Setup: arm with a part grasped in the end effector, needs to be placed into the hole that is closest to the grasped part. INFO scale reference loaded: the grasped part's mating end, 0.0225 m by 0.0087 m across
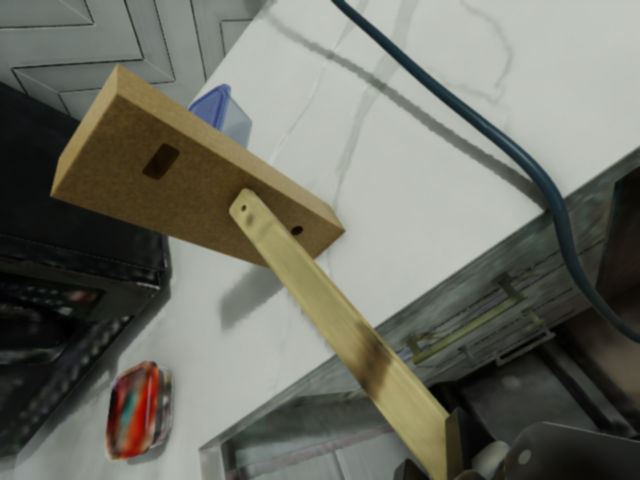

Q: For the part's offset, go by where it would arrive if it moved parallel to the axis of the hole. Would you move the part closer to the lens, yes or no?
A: No
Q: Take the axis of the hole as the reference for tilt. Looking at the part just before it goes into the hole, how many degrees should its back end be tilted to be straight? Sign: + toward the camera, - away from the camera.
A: -3°
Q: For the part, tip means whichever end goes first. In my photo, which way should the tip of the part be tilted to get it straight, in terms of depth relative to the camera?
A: Toward the camera
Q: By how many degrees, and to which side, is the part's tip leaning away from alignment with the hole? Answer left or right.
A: 12 degrees, left
